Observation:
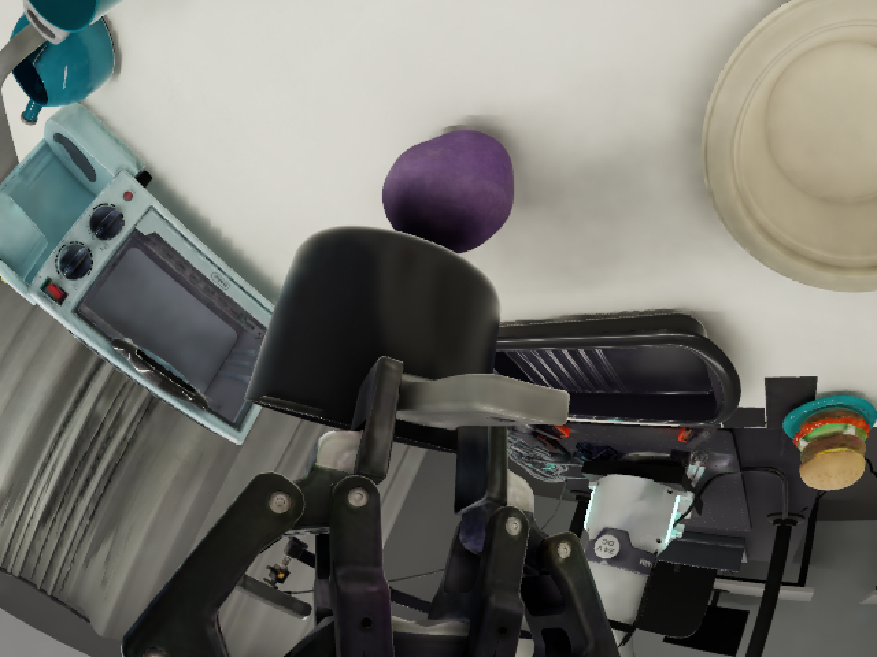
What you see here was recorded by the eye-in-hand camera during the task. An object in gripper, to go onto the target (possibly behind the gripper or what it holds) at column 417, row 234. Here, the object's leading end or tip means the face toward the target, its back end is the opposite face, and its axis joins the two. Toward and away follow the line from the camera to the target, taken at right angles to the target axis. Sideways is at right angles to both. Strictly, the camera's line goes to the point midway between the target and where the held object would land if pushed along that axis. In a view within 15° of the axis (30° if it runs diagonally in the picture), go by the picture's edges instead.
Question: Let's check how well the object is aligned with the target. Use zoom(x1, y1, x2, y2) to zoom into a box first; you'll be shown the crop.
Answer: zoom(270, 160, 550, 440)
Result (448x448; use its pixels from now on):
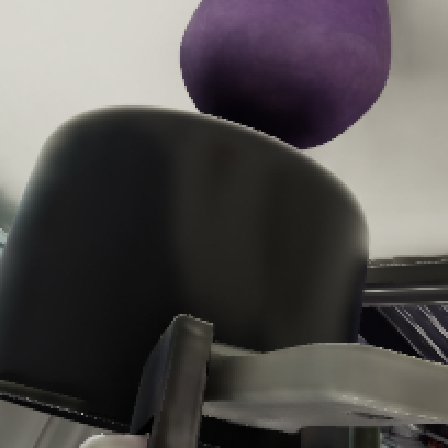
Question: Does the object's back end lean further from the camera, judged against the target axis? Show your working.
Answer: If it were straight, the object would be seen about 60° from end-on
It's seen about 71° from end-on
Its back end leans 71 - 60 = 11° further from the camera, so its leading end points nearer to the camera
=> yes
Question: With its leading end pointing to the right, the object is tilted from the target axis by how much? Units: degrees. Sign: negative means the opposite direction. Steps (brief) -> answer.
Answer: Leading end at x=209, y=174
50 mm back along its center line: x=166, y=325
If it were straight, that would be at x=136, y=305
The difference has a component of 36.8 px to the right
At about 3.39 px/mm, that's 36.8 / 3.39 = 10.9 mm
Its back end leans asin(10.9 / 50) = 13° that way, so its leading end points to the left
=> -13
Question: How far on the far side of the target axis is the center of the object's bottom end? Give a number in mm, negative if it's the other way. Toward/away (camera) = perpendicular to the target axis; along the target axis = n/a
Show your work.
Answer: Leading end at x=209, y=174, target at x=236, y=118
Gap along the axis ≈ 21.1 mm
Pushed straight on, it lands at x=237, y=127
Its miss has a component of 7.2 px further from the camera
Scale that way ≈ 1.74 px/mm
Offset = 7.2 / 1.74 = 4.1 mm
=> 4.1
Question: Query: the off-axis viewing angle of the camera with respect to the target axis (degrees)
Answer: 55
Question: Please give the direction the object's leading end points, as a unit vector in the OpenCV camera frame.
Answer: [0.24, -0.94, 0.23]
